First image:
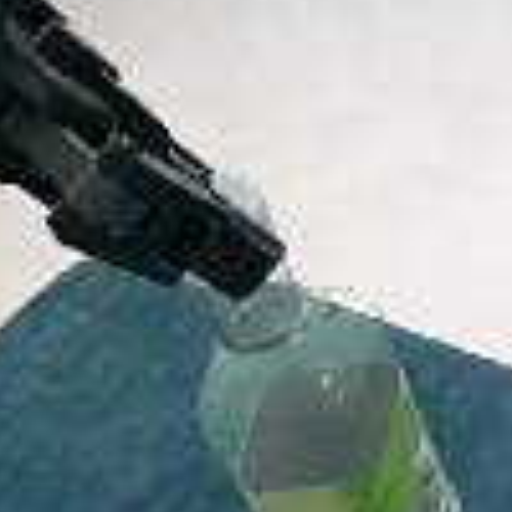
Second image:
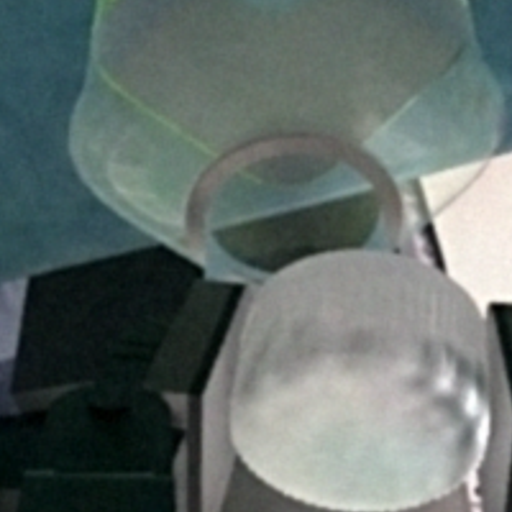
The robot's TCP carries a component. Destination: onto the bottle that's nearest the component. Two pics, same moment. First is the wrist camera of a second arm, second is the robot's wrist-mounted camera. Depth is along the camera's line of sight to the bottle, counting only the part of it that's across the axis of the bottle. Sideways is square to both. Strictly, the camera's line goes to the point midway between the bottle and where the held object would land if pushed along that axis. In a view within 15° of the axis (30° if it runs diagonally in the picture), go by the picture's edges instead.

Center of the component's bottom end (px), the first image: (226, 248)
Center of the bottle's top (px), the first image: (264, 314)
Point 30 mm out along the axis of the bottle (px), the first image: (229, 241)
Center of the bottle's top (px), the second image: (294, 225)
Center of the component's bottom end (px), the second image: (365, 338)
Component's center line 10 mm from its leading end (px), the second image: (361, 395)
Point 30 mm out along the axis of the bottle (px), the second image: (307, 378)
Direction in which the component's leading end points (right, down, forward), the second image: [0.03, -0.56, 0.83]
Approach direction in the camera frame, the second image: [-0.13, -0.56, 0.82]
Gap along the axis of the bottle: 23.5 mm
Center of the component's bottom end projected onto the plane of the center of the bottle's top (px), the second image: (350, 223)
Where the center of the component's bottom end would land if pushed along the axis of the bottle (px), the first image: (253, 304)
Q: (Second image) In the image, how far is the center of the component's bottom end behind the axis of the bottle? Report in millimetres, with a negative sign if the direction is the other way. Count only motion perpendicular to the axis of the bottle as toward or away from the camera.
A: 0.7
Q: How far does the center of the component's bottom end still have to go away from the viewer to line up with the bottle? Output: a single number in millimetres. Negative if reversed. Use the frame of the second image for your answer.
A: -0.7
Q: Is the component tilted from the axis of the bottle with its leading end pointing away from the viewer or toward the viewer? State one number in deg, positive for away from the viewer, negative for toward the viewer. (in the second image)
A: 0.5
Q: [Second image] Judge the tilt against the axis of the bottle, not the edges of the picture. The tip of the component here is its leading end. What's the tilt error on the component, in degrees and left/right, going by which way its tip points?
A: 8.9° right
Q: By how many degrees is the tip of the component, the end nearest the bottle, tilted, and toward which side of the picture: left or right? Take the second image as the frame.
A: 8.9° to the right
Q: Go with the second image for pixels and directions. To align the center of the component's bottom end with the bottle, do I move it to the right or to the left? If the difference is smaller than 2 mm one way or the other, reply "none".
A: Left
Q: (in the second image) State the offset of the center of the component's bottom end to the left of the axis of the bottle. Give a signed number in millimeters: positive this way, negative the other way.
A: -8.1
